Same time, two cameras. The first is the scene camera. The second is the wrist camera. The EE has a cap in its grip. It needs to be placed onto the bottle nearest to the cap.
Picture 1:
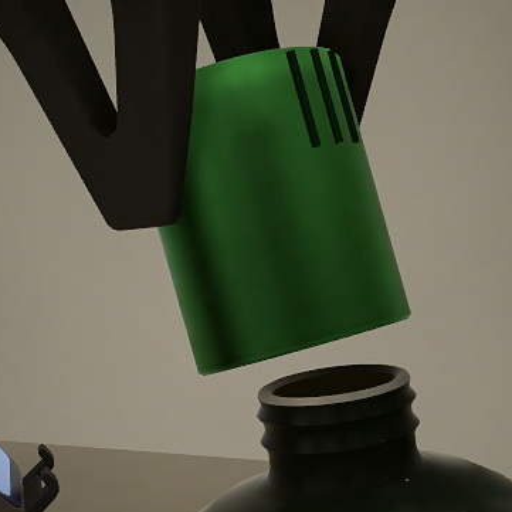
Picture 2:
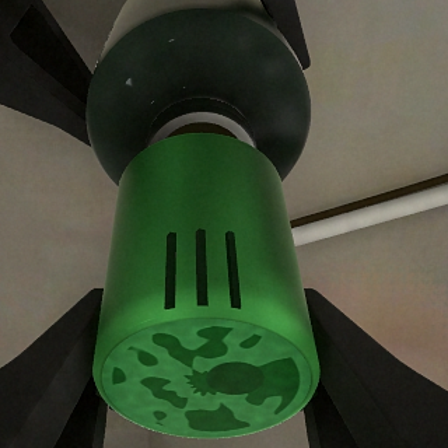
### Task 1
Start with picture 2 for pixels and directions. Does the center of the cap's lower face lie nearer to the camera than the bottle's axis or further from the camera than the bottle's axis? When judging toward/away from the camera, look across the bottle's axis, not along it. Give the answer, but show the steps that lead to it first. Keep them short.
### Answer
Picture 2: leading end at [199, 198], bottle at [201, 165]
Picture 1: leading end at [305, 346], bottle at [332, 380]
Let g be the gap along the axis, d the offset away from picture 2's camera, and s the offset to the right in picture 2
s ≈ -0.9 mm
In picture 2 it looks 7.4 mm out along the axis: 0.45 g + 0.89 d + 0.01 s = 7.4
In picture 1 it looks 6.2 mm out along the axis: 0.98 g + 0.13 d - 0.16 s = 6.2
Solving: g = 5.4 mm, d = 5.6 mm
=> further
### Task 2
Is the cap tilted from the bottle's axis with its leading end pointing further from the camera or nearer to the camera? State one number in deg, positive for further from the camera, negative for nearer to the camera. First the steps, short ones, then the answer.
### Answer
If it were straight, the cap would be seen about 30° from end-on
It's seen about 41° from end-on
Its rear end leans 41 - 30 = 11° further from the camera, so its leading end points nearer to the camera
=> -11
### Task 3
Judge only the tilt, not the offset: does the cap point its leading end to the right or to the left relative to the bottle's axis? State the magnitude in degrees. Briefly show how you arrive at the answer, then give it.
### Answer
Leading end at [199, 198]
30 mm back along its center line: [202, 308]
If it were straight, that would be at [205, 283]
The difference has a component of 4.3 px to the left
At about 5.59 px/mm, that's 4.3 / 5.59 = 0.8 mm
Its rear end leans asin(0.8 / 30) = 2° that way, so its leading end points to the right
=> right, 2 degrees
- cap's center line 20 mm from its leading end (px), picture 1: [273, 230]
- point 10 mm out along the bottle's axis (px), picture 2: [202, 186]
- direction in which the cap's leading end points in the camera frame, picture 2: [0.04, -0.60, 0.80]
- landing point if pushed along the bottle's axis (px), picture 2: [198, 187]
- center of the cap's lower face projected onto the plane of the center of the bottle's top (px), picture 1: [310, 378]
